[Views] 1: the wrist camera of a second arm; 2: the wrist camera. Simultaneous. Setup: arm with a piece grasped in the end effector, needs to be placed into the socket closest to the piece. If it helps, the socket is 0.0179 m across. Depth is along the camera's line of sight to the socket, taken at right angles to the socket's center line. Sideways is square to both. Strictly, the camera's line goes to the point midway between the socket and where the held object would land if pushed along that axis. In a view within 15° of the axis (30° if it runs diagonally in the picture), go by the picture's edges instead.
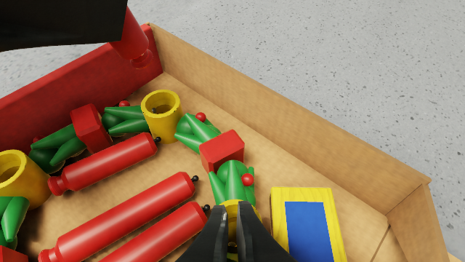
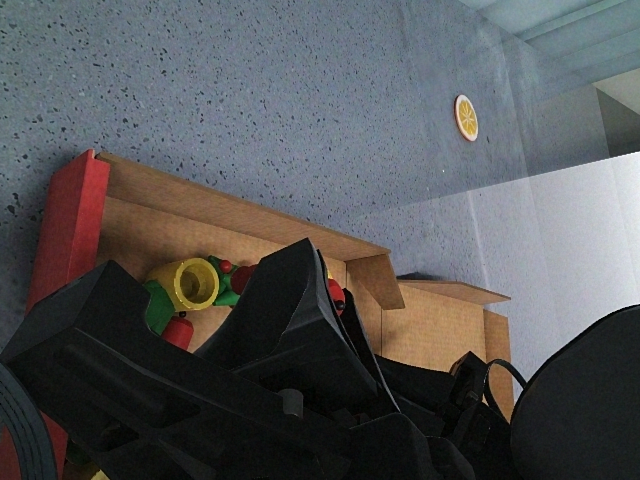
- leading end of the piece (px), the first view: (143,61)
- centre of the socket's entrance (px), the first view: (160,102)
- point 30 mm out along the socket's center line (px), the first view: (147,63)
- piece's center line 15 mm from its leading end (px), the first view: (128,39)
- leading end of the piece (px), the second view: (241,280)
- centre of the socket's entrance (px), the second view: (197,283)
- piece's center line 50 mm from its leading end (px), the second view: (326,301)
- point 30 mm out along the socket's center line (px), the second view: (238,276)
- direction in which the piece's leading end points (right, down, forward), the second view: [-0.70, -0.09, 0.71]
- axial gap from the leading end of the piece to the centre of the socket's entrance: 3.2 cm
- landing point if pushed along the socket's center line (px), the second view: (197,287)
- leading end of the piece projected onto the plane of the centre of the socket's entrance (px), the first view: (158,104)
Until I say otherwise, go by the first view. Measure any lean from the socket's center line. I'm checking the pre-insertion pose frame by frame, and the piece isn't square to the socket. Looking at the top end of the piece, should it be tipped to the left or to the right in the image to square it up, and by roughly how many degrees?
To the right, about 13°
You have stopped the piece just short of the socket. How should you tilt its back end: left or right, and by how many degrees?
Right, 13°
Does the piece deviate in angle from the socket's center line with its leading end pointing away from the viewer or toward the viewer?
away
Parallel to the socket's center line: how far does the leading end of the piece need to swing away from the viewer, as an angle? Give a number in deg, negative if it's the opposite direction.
-6
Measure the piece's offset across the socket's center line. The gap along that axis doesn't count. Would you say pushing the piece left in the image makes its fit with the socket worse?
Yes
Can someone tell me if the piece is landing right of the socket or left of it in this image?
It's landing left of it.
